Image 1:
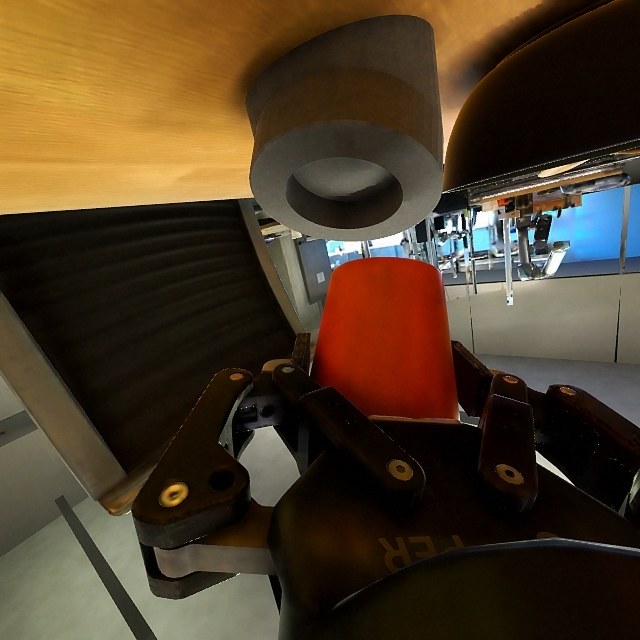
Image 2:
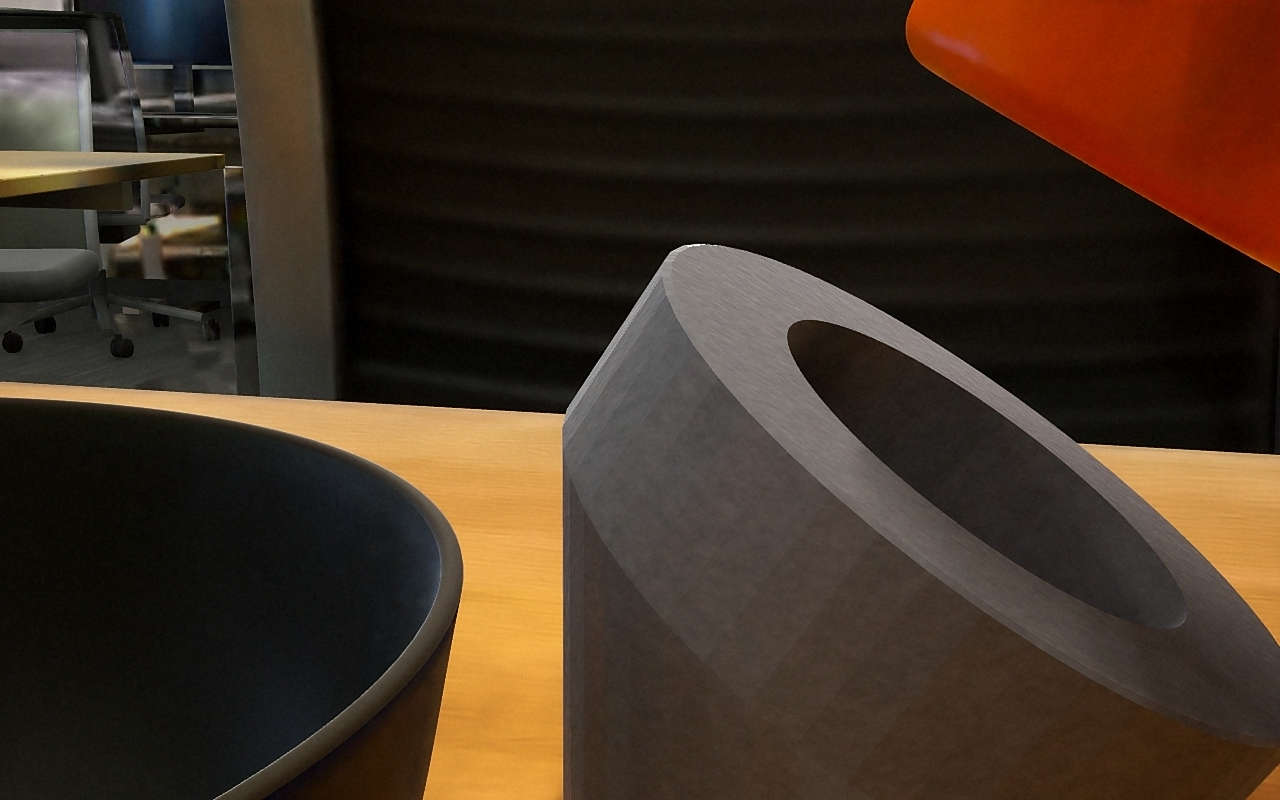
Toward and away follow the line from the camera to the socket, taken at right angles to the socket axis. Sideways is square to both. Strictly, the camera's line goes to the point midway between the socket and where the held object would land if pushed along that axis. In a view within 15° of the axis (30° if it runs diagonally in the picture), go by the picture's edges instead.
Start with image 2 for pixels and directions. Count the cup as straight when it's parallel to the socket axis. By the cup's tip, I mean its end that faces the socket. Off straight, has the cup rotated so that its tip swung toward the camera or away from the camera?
Toward the camera
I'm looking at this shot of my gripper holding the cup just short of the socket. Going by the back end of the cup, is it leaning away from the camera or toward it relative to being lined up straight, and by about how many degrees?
Away from the camera, 1.6°
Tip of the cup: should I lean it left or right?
Left.
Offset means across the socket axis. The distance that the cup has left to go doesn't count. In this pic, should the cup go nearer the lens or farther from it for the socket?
Farther
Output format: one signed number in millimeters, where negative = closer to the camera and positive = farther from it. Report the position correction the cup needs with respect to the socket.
23
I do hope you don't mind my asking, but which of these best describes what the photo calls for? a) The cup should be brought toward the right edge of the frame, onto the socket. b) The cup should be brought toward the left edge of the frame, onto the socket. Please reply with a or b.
a
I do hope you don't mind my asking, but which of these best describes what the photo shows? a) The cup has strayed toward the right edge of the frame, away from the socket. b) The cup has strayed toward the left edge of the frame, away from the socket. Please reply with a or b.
b
